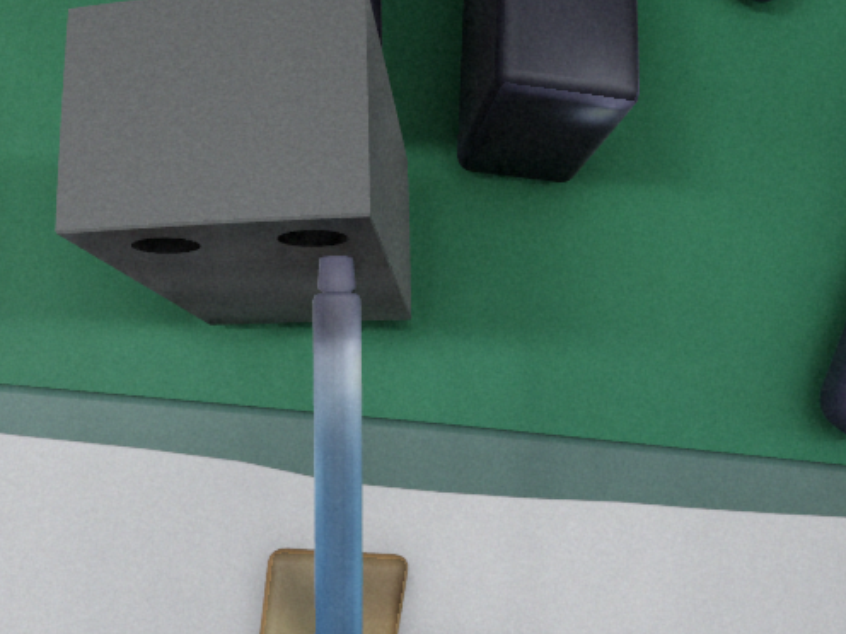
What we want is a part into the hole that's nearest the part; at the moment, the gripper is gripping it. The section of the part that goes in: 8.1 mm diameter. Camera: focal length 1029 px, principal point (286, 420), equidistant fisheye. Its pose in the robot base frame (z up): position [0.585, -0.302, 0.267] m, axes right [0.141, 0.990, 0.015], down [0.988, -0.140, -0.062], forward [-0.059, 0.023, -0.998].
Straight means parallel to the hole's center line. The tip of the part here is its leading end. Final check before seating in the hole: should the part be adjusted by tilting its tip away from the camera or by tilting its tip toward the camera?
It should be adjusted by tilting its tip 3° away from the camera.
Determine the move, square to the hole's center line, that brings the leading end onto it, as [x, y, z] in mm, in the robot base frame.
[-0.5, -3.7, -3.7]
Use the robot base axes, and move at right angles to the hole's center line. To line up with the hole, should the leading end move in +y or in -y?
-y
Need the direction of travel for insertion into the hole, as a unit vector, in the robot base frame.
[-0.99, 0.14, 0.00]
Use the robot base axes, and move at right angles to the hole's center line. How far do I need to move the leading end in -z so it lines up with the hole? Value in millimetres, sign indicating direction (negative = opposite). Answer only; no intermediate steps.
4
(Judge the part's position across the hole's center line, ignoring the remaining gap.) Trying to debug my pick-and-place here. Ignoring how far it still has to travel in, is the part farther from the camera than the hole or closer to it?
Closer
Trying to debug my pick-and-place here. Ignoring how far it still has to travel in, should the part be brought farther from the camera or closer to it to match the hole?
Farther
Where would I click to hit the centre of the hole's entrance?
(313, 238)
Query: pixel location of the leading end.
(336, 258)
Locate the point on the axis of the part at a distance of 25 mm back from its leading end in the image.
(337, 407)
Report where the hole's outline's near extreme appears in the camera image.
(312, 229)
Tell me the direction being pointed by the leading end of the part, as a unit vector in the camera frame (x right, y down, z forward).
[-0.01, -1.00, 0.00]
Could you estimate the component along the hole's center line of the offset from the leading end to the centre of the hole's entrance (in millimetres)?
4
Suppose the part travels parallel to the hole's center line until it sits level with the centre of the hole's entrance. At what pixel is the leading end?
(336, 233)
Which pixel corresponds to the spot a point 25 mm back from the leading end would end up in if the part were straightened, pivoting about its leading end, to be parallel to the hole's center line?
(337, 406)
